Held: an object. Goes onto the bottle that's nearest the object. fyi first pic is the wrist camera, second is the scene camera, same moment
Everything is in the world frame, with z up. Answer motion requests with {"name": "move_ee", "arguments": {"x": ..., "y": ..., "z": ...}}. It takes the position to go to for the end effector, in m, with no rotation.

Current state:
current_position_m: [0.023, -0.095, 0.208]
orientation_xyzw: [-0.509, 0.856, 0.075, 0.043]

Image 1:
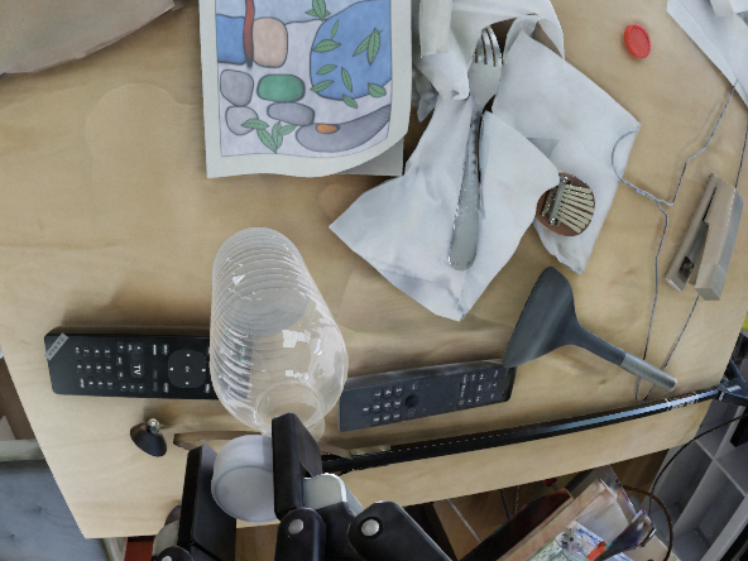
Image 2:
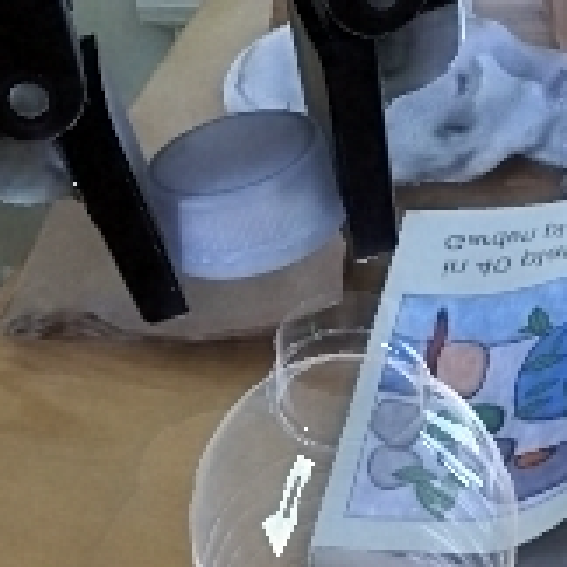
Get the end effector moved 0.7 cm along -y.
{"name": "move_ee", "arguments": {"x": 0.023, "y": -0.102, "z": 0.208}}
